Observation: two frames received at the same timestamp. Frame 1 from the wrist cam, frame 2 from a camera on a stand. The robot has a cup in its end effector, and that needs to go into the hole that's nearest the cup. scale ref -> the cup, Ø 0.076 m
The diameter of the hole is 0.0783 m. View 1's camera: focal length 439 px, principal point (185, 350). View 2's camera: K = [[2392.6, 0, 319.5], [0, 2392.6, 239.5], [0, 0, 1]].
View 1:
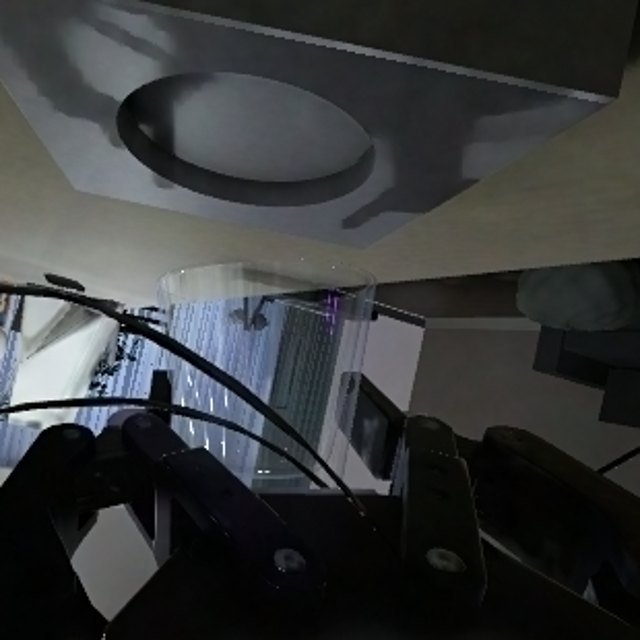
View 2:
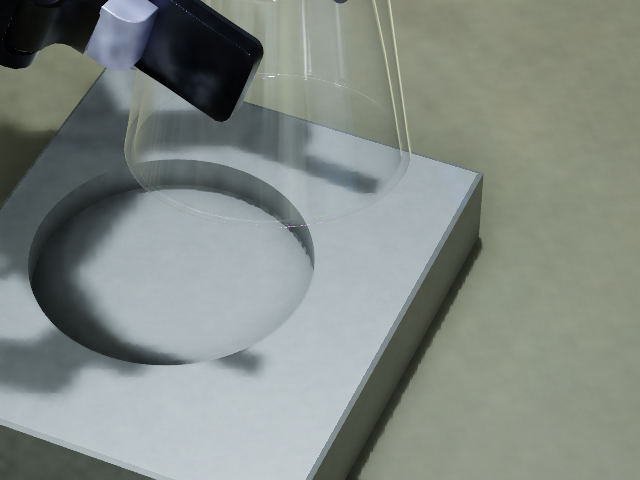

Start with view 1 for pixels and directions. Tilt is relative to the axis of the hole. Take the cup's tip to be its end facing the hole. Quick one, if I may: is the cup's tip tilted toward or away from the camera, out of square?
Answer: Away
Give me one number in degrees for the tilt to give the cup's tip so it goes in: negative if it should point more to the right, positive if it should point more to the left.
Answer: -11°
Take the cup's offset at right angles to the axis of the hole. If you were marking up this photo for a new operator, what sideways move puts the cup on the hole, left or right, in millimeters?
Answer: Left, 16 mm
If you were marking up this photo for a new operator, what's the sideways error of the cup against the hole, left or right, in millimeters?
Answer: Right, 16 mm
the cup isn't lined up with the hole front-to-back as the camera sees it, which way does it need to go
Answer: forward, toward the camera
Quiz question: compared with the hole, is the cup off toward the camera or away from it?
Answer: Away from it
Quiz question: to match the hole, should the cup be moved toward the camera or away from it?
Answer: Toward it
